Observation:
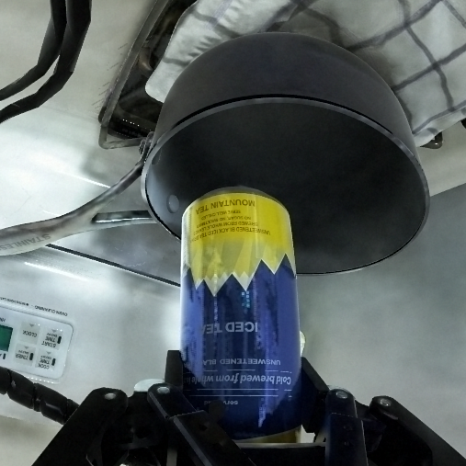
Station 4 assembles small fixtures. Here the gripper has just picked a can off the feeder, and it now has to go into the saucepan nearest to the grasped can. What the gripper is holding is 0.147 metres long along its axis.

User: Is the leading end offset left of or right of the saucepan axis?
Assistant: left
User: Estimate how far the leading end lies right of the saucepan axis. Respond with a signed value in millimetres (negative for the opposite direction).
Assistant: -28.5
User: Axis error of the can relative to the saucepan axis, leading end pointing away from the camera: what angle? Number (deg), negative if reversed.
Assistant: -2
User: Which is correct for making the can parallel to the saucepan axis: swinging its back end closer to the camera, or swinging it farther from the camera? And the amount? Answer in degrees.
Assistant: closer, 2°
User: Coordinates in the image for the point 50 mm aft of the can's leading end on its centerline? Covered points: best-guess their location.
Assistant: [239, 297]
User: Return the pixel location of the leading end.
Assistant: [235, 211]
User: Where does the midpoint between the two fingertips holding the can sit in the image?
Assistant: [234, 368]
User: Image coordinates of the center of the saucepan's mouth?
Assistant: [286, 213]
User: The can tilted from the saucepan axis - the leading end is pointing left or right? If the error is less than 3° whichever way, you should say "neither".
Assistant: left
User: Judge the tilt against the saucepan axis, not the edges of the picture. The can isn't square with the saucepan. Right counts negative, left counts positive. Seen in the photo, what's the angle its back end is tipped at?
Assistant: -8°
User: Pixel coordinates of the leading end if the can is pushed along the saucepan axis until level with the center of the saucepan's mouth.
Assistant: [236, 199]
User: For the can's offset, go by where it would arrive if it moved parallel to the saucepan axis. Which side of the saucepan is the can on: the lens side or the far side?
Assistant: the lens side
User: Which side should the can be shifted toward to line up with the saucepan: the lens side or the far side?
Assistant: the far side
